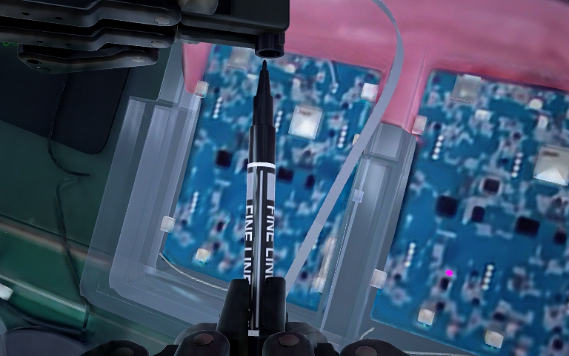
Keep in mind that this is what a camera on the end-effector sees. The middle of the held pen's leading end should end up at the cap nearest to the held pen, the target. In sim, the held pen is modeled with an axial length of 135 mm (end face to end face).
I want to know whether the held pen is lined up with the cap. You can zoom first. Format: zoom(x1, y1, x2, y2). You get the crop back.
zoom(190, 10, 320, 140)
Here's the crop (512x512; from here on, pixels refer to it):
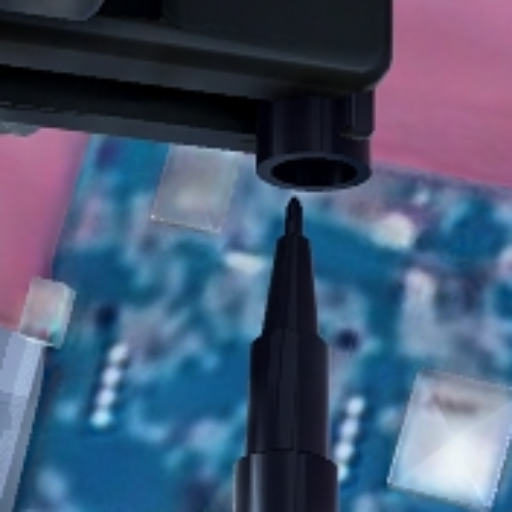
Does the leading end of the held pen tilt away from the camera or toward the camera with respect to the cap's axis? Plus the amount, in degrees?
away, 6 degrees
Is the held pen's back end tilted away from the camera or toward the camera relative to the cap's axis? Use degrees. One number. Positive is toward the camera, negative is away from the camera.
6
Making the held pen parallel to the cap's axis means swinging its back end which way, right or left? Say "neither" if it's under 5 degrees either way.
neither
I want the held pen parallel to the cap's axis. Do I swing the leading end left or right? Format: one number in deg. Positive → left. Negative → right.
0
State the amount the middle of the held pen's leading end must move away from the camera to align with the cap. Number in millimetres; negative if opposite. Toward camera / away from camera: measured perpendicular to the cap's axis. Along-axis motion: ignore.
0.1
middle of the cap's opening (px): (313, 171)
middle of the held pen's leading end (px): (294, 197)
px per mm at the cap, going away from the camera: 3.6
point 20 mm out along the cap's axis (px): (309, 379)
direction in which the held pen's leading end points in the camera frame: [0.02, -0.98, 0.19]
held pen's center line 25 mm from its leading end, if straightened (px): (289, 459)
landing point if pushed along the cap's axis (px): (295, 170)
